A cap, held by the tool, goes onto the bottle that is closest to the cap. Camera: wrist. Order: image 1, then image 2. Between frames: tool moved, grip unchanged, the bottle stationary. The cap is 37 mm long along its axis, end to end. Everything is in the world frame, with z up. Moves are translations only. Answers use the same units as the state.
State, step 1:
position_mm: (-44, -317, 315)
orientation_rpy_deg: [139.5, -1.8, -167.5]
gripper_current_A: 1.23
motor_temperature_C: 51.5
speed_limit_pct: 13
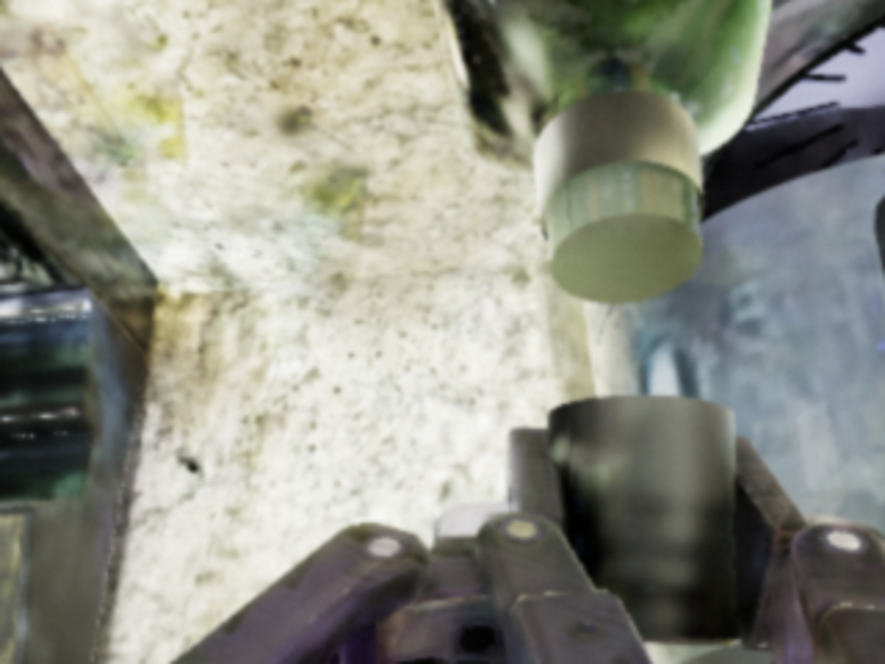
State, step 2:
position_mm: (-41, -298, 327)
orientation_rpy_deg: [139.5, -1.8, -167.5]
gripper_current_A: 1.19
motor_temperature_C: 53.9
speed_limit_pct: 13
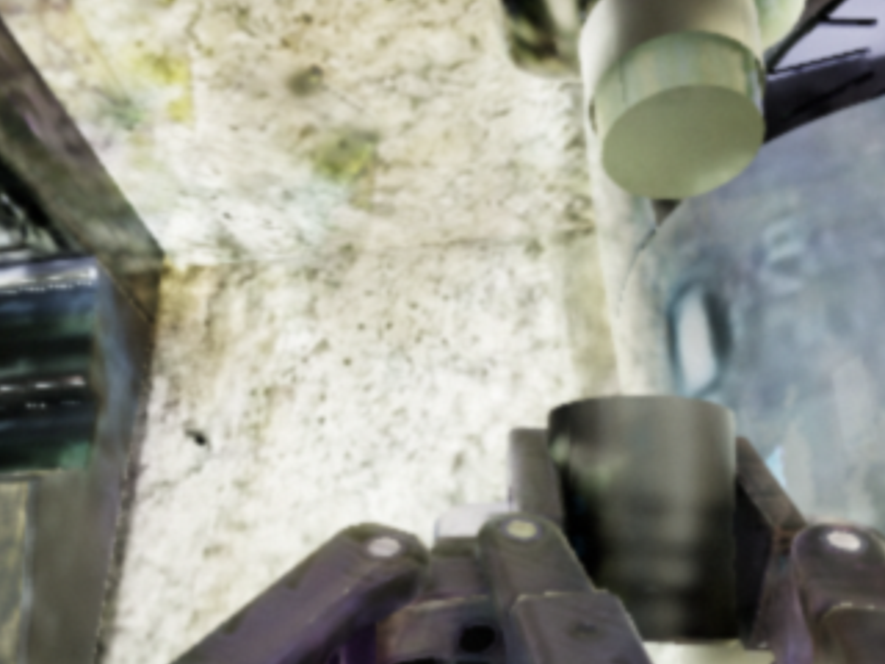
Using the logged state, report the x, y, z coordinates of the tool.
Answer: (-41, -298, 327)

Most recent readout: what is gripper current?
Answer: 1.19 A
